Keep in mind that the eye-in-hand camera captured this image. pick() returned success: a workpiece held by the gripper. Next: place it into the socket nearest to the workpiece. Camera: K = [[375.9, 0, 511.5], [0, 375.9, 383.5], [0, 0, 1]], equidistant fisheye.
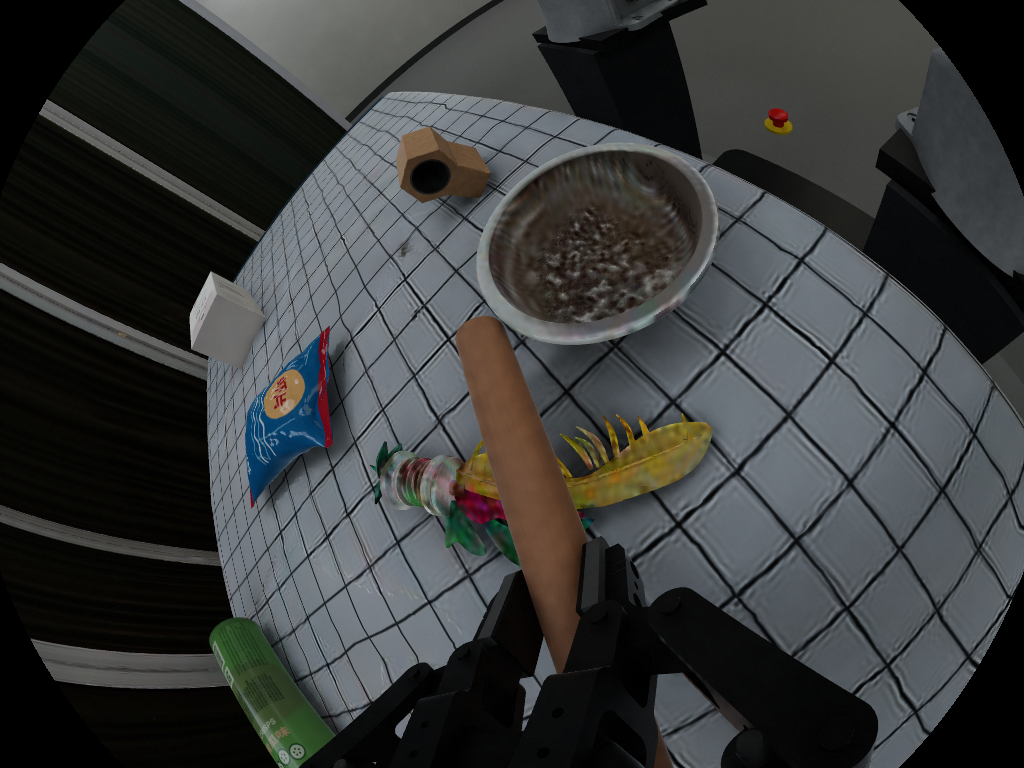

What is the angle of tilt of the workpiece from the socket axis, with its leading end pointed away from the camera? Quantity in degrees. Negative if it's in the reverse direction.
7
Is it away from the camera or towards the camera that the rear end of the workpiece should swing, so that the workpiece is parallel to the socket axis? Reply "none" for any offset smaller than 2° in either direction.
Away
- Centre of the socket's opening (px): (430, 177)
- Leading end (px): (479, 334)
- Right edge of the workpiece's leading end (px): (504, 326)
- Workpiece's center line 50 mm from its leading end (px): (506, 413)
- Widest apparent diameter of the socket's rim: 37 px
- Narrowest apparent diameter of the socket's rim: 31 px
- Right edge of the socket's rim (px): (448, 171)
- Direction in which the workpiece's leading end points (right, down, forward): [-0.28, -0.77, 0.58]
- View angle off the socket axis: 28°
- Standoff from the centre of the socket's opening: 177.9 mm
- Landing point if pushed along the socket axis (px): (430, 177)
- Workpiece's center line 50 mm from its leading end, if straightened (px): (507, 419)
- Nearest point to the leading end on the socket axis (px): (480, 334)
